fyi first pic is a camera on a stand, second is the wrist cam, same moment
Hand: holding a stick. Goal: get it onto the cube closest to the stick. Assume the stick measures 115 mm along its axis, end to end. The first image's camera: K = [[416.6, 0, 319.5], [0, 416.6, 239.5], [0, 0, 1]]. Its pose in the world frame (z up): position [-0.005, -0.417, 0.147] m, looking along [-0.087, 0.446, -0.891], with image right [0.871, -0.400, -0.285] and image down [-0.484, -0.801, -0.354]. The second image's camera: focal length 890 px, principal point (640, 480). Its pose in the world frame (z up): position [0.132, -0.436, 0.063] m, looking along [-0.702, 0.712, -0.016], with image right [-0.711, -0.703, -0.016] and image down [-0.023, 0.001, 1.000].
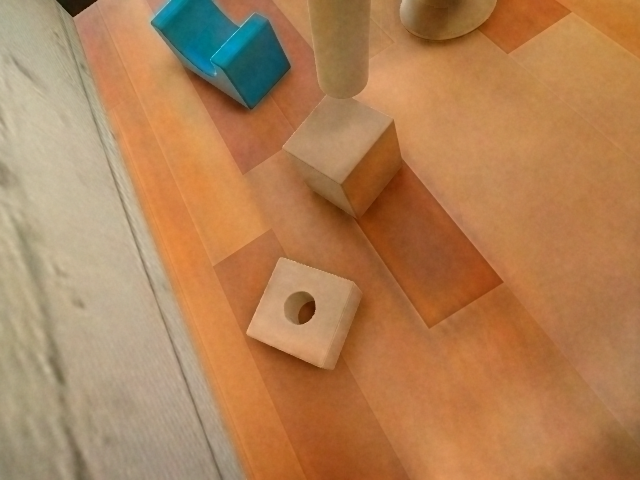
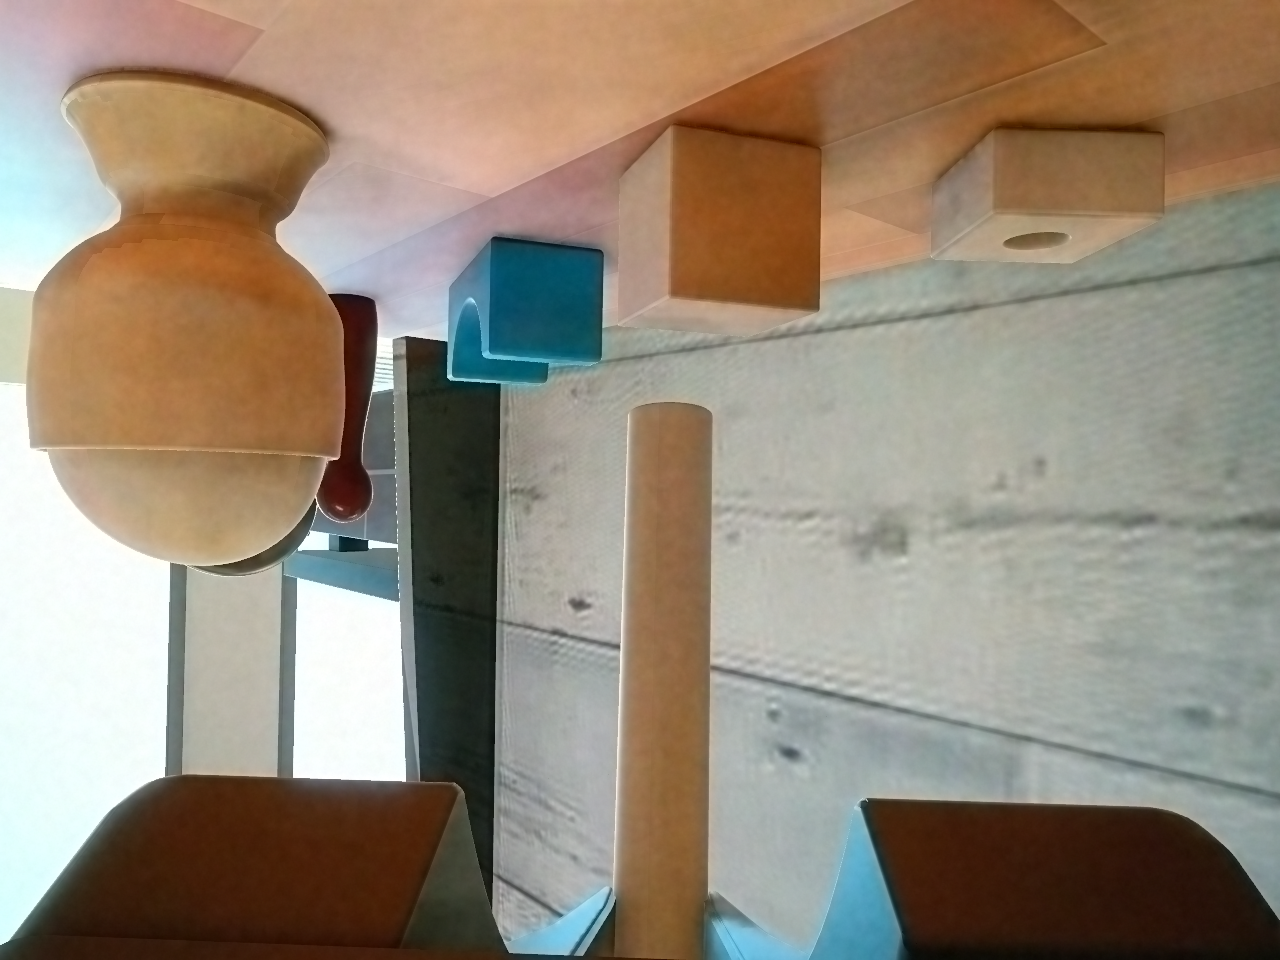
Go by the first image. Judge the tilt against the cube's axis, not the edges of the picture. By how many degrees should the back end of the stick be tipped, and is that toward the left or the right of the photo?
9.0°, toward the left.

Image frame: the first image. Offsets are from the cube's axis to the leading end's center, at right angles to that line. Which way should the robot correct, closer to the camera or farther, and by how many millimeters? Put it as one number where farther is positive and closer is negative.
-3.8 mm

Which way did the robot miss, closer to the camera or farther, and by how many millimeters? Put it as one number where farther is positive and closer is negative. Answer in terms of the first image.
+3.8 mm

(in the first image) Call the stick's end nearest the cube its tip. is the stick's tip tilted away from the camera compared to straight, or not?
yes

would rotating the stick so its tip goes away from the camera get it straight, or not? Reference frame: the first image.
no
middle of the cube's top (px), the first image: (335, 133)
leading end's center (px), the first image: (343, 78)
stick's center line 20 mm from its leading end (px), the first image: (339, 26)
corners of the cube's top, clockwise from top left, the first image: (331, 86), (395, 118), (340, 185), (280, 147)
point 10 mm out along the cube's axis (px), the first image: (328, 115)
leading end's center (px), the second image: (670, 413)
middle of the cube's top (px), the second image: (713, 319)
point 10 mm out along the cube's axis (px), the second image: (713, 372)
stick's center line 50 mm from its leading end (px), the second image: (667, 695)
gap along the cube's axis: 18.2 mm
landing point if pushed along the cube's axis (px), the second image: (671, 314)
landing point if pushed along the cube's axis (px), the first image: (355, 115)
